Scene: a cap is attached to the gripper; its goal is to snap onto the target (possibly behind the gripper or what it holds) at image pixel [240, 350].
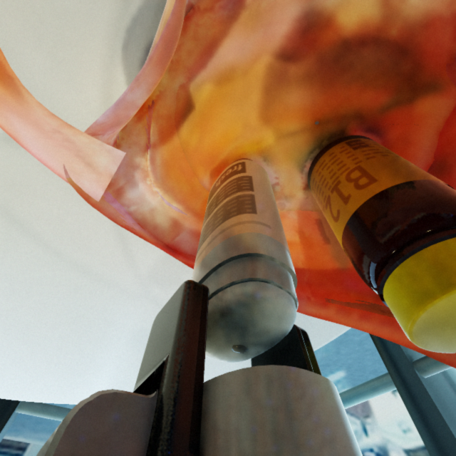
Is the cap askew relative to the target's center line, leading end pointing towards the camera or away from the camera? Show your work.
If it were straight, the cap would be seen about 74° from end-on
It's seen about 72° from end-on
Its tail end leans 74 - 72 = 2° towards the camera, so its leading end points away from the camera
Answer: away

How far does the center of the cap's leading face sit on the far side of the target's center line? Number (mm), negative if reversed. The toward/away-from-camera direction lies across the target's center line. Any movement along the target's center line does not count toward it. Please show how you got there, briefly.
Leading end at (240, 415), target at (240, 350)
Gap along the axis ≈ 16.7 mm
Pushed straight on, it lands at (239, 341)
Its miss has a component of 9.7 px towards the camera
Scale that way ≈ 1.82 px/mm
Offset = 9.7 / 1.82 = 5.3 mm
Answer: -5.3

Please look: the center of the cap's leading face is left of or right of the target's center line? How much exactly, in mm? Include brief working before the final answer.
Leading end at (240, 415), target at (240, 350)
Gap along the axis ≈ 16.7 mm
Pushed straight on, it lands at (239, 341)
Its miss has a component of 0.5 px left
Scale that way ≈ 3.53 px/mm
Offset = 0.5 / 3.53 = 0.1 mm
Answer: 0.1 mm left
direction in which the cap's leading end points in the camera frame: [-0.04, -0.55, 0.84]
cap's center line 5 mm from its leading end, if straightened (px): (241, 446)
